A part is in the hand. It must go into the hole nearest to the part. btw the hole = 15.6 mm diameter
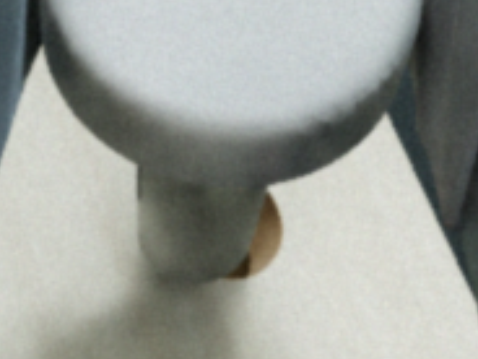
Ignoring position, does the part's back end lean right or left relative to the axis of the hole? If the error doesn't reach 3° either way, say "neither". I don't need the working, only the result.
Left
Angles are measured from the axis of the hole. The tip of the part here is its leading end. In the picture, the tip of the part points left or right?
right
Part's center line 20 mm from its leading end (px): [206, 154]
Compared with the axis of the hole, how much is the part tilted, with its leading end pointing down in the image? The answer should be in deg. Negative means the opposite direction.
+2
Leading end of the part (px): [194, 231]
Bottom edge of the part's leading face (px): [192, 284]
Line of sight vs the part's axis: 25°
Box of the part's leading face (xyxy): [136, 179, 252, 284]
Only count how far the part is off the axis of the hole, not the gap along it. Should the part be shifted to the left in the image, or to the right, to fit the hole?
It should be shifted to the right.
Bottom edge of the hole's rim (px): [224, 279]
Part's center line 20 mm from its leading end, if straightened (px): [250, 164]
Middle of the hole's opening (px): [225, 221]
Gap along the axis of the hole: 2.2 mm
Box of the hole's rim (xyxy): [167, 166, 282, 279]
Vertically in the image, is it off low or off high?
Low
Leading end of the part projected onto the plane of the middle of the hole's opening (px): [189, 237]
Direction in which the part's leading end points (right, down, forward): [-0.12, 0.46, 0.88]
